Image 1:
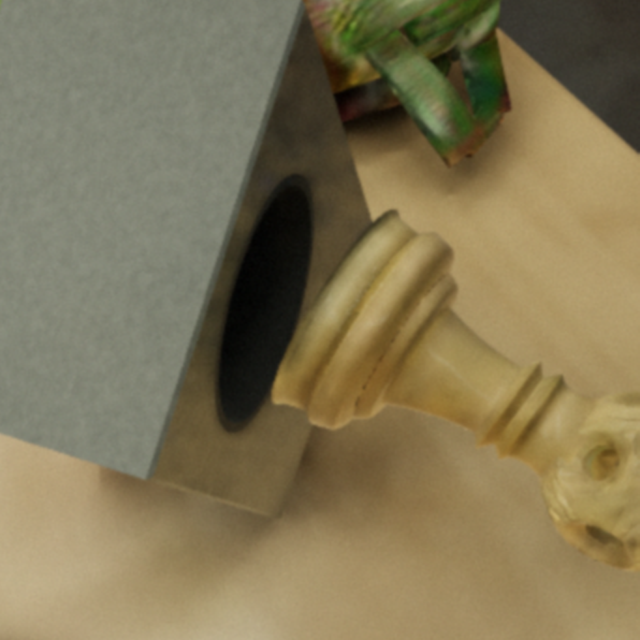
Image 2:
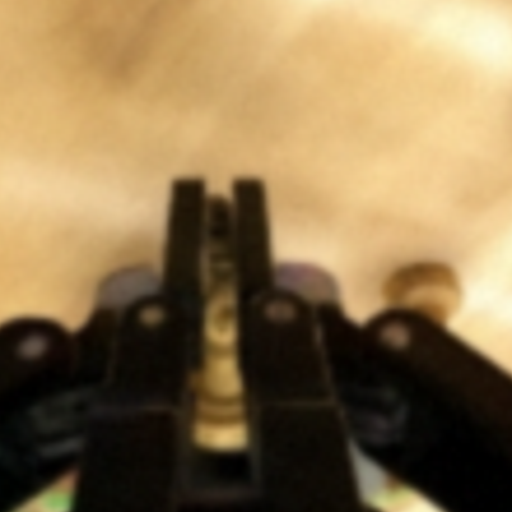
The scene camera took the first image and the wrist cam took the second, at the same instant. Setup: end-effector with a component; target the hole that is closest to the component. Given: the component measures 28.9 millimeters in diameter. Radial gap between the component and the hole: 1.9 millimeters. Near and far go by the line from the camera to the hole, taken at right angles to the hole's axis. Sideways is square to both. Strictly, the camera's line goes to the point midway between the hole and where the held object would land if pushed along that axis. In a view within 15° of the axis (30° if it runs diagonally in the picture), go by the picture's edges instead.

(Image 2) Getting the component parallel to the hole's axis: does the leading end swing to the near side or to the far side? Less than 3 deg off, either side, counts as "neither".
Far side
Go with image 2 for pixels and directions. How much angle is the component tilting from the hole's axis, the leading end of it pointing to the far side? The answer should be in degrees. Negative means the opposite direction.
-7
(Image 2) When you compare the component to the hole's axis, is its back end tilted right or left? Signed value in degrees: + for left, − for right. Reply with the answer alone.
-15
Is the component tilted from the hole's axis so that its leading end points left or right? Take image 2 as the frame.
Left
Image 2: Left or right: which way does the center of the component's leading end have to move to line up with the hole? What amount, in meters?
0.0018 m right
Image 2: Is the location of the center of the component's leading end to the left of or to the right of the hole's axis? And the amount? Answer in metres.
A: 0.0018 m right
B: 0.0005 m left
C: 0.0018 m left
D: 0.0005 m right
C
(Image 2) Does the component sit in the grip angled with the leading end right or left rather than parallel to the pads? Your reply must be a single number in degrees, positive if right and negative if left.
1
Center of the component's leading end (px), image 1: [334, 311]
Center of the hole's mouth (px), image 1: [267, 309]
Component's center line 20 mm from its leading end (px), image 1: [470, 386]
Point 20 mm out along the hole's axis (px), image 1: [415, 340]
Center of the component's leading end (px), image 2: [227, 406]
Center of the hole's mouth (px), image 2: [242, 420]
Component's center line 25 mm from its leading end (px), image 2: [224, 339]
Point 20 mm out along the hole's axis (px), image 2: [224, 384]
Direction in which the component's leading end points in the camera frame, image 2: [-0.01, 0.84, 0.54]
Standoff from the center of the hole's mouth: 0.0087 m
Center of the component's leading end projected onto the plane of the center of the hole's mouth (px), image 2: [235, 422]
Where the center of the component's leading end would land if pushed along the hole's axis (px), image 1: [272, 299]
